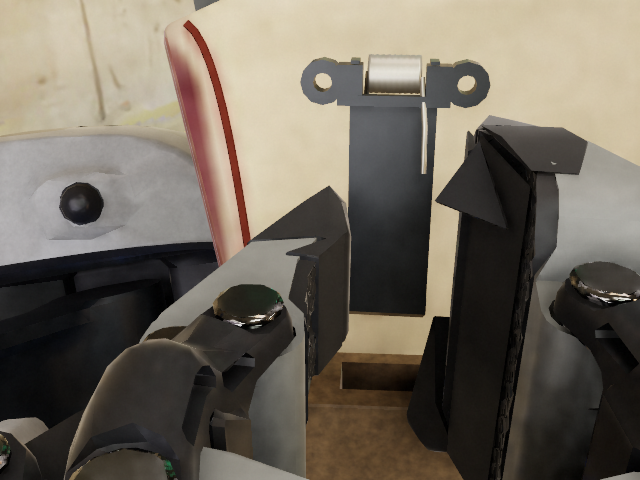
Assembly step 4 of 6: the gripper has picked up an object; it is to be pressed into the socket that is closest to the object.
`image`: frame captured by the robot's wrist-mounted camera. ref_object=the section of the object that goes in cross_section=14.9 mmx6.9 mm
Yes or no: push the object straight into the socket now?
No. Tilt the object's tail end 5 degrees towards the camera, pivoting on its leading end. Then push it straight in.
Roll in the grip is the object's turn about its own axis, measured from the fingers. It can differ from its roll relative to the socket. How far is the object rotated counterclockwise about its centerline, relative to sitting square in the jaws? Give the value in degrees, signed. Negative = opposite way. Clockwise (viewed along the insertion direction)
-1
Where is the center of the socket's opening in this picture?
[382, 376]
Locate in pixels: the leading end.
[385, 311]
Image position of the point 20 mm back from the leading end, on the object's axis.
[389, 214]
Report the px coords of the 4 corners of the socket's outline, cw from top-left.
[342, 361], [423, 364], [425, 392], [339, 388]
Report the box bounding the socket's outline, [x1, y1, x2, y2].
[339, 361, 425, 392]
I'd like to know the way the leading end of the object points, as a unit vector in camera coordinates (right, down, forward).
[0.00, 0.93, 0.37]
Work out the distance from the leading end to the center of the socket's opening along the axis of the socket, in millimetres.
15.7 mm
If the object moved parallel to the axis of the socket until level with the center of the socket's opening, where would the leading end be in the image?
[383, 377]
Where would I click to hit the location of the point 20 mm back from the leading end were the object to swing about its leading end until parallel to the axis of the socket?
[388, 218]
